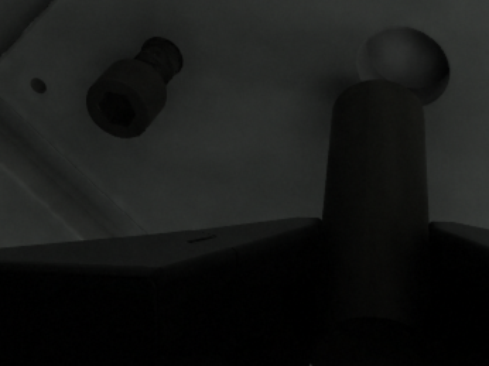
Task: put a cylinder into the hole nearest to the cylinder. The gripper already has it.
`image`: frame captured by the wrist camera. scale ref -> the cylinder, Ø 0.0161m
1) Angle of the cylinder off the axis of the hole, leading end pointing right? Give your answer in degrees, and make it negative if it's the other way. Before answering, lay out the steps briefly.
Leading end at (378, 114)
30 mm back along its center line: (374, 246)
If it were straight, that would be at (332, 227)
The difference has a component of 46.6 px right
At about 6.91 px/mm, that's 46.6 / 6.91 = 6.7 mm
Its tail end leans asin(6.7 / 30) = 13° that way, so its leading end points left
=> -13

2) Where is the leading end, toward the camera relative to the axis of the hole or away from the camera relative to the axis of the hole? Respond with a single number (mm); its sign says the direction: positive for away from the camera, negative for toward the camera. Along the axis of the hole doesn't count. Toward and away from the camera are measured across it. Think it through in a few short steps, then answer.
Leading end at (378, 114), hole at (402, 68)
Gap along the axis ≈ 12.1 mm
Pushed straight in, it lands at (392, 79)
Its miss has a component of 13.6 px away from the camera
Scale that way ≈ 4.53 px/mm
Offset = 13.6 / 4.53 = 3.0 mm
=> 3.0

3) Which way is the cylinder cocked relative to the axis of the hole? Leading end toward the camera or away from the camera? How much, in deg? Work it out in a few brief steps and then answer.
If it were straight, the cylinder would be seen about 36° from end-on
It's seen about 39° from end-on
Its tail end leans 39 - 36 = 3° away from the camera, so its leading end points toward the camera
=> 3° toward

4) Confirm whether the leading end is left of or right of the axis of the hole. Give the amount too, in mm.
1.0 mm left
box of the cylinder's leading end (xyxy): [332, 77, 424, 149]
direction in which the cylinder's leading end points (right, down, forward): [0.06, -0.51, 0.86]
